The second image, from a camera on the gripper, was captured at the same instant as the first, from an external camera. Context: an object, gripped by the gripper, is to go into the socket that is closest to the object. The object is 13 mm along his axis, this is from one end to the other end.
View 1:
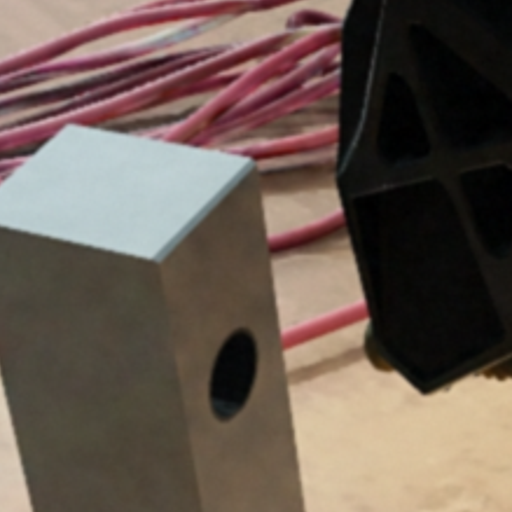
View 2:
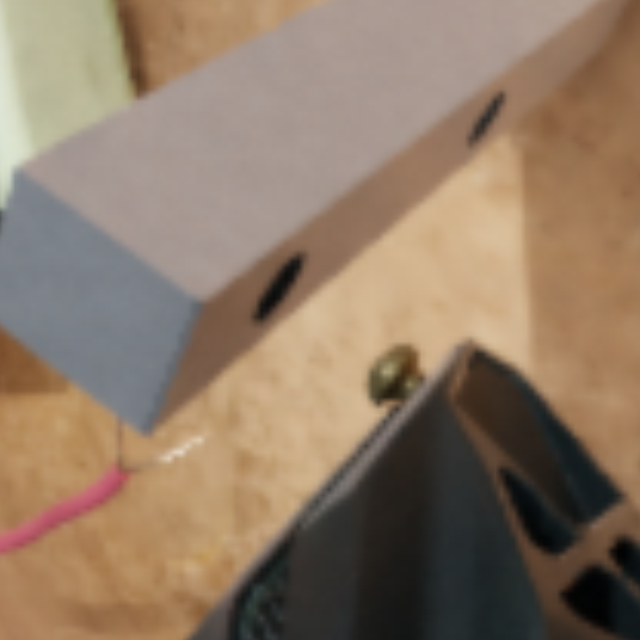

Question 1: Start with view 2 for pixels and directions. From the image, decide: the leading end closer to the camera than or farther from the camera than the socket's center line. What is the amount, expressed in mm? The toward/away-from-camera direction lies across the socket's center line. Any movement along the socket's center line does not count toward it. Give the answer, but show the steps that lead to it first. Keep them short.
View 2: leading end at [377, 363], socket at [279, 288]
View 1: leading end at [371, 334], socket at [233, 374]
Let g be the gap along the axis, d the offset away from view 2's camera, and s the offset downward in view 2
s ≈ 0.4 mm
In view 2 it looks 10.1 mm out along the axis: 0.97 g + 0.23 d = 10.1
In view 1 it looks -5.9 mm across the axis (down is positive): 1.0 d + 0.05 s = -5.9
Solving: g = 11.8 mm, d = -5.9 mm
=> closer, 5.9 mm
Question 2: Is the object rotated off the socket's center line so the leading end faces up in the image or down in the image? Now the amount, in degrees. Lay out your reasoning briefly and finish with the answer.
Leading end at [377, 363]
10 mm back along its center line: [476, 434]
If it were straight, that would be at [478, 432]
The difference has a component of 3.2 px down in the image
At about 12.35 px/mm, that's 3.2 / 12.35 = 0.3 mm
Its back end leans asin(0.3 / 10) = 2° that way, so its leading end points up in the image
=> up, 2°
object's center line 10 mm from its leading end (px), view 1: [484, 356]
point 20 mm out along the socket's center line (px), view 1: [450, 429]
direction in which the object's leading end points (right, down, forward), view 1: [-0.82, -0.17, 0.55]
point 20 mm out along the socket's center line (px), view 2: [467, 419]
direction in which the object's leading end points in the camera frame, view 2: [-0.80, -0.56, 0.20]
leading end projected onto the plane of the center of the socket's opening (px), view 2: [263, 283]
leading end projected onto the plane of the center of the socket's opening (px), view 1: [246, 305]
